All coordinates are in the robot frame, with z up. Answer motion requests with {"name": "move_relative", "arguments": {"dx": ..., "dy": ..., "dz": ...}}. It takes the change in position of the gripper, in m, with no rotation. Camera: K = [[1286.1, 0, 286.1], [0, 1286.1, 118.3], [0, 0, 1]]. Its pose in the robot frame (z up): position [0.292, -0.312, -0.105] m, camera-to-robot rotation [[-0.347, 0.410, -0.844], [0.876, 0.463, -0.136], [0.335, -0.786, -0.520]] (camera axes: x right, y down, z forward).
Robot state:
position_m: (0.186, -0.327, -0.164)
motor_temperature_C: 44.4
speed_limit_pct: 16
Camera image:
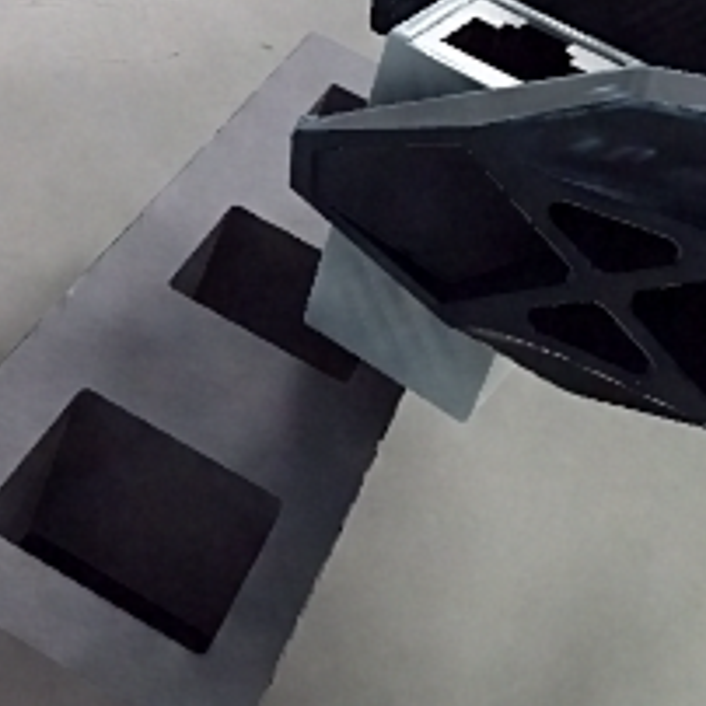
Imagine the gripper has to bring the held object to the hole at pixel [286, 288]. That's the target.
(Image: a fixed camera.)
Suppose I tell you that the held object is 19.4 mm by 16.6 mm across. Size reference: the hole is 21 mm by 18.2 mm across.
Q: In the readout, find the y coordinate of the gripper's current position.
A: -0.327
